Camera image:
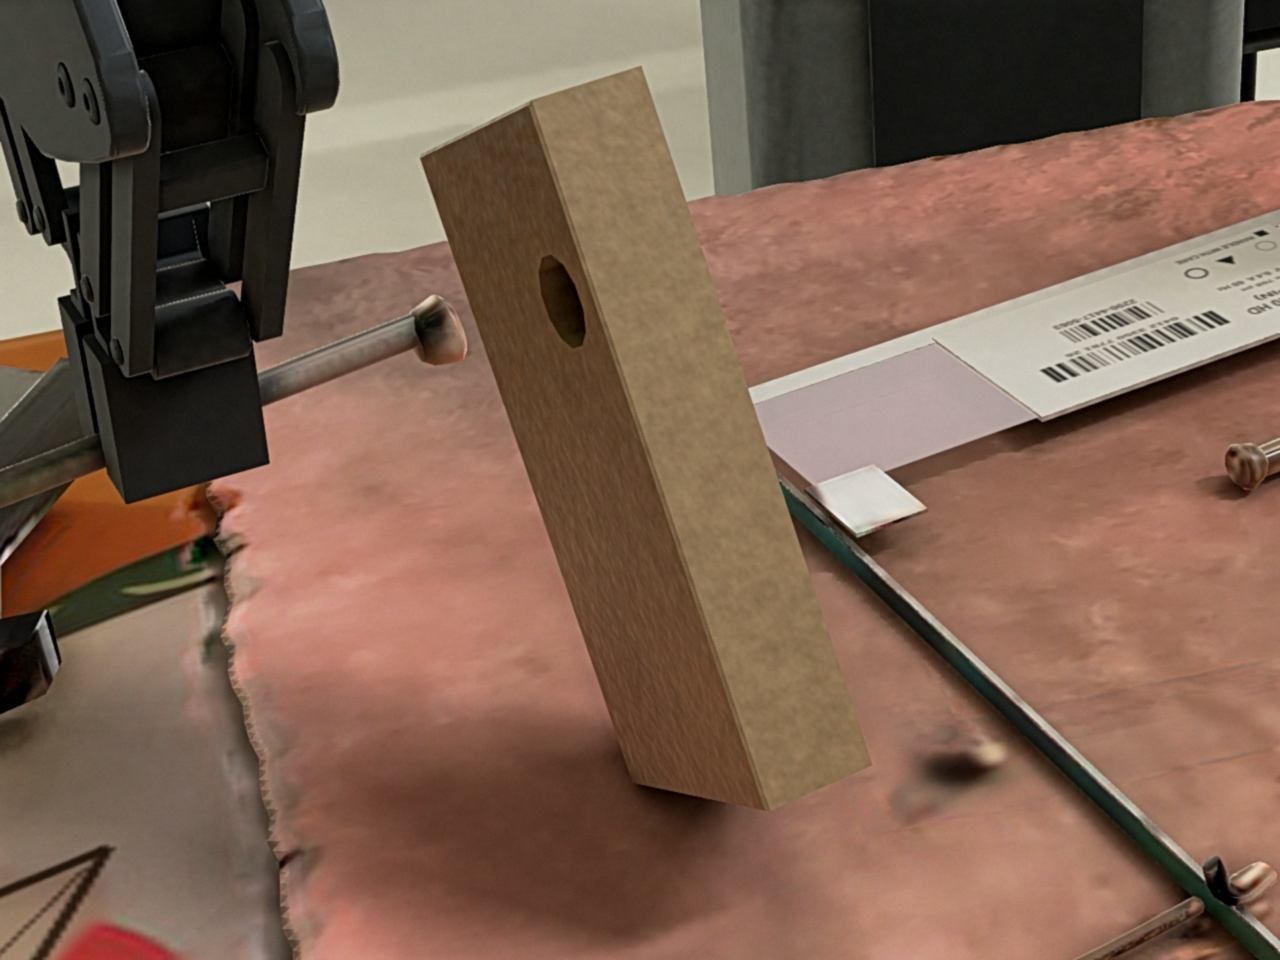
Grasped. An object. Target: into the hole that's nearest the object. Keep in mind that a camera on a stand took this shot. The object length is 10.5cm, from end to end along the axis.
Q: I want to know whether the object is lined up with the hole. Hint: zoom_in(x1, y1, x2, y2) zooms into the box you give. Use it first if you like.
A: zoom_in(100, 10, 620, 530)
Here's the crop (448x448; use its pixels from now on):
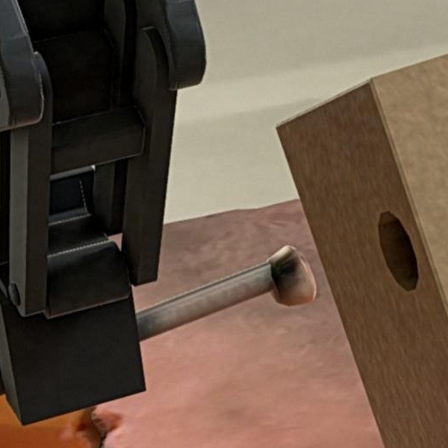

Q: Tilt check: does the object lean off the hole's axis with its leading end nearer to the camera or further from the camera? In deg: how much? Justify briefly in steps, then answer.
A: If it were straight, the object would be seen about 71° from end-on
It's seen about 75° from end-on
Its back end leans 75 - 71 = 4° further from the camera, so its leading end points nearer to the camera
So: 4 deg nearer

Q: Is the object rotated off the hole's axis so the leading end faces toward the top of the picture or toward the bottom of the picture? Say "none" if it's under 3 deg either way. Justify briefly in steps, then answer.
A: Leading end at [305, 271]
20 mm back along its center line: [181, 320]
If it were straight, that would be at [181, 314]
The difference has a component of 5.3 px toward the bottom of the picture
At about 6.93 px/mm, that's 5.3 / 6.93 = 0.8 mm
Its back end leans asin(0.8 / 20) = 2° that way, so its leading end points toward the top of the picture
So: none

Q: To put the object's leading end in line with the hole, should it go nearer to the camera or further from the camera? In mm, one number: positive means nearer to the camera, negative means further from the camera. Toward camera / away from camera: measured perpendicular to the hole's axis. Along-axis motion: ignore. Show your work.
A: Leading end at [305, 271], hole at [397, 251]
Gap along the axis ≈ 17.8 mm
Pushed straight in, it lands at [411, 235]
Its miss has a component of 18.2 px nearer to the camera
Scale that way ≈ 2.41 px/mm
Offset = 18.2 / 2.41 = 7.6 mm
So: -7.6
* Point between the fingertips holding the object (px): [68, 400]
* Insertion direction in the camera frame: [0.87, -0.33, 0.37]
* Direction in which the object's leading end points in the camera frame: [0.88, -0.37, 0.29]
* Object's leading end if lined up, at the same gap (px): [294, 287]
